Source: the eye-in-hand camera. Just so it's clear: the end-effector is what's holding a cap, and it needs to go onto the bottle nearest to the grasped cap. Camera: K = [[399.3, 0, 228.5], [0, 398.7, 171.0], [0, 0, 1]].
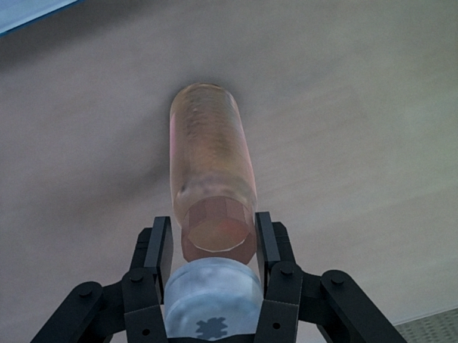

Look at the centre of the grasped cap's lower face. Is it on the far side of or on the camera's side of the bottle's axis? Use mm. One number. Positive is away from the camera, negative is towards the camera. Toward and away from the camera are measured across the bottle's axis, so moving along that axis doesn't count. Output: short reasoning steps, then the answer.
Leading end at [213, 293], bottle at [219, 246]
Gap along the axis ≈ 20.6 mm
Pushed straight on, it lands at [212, 259]
Its miss has a component of 11.9 px away from the camera
Scale that way ≈ 1.65 px/mm
Offset = 11.9 / 1.65 = 7.2 mm
Final answer: +7.2
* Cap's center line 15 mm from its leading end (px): [214, 323]
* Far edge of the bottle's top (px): [220, 274]
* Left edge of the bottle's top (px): [180, 249]
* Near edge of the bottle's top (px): [218, 215]
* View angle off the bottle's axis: 41°
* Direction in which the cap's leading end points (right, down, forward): [-0.06, -0.51, 0.86]
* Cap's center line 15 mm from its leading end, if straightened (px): [214, 323]
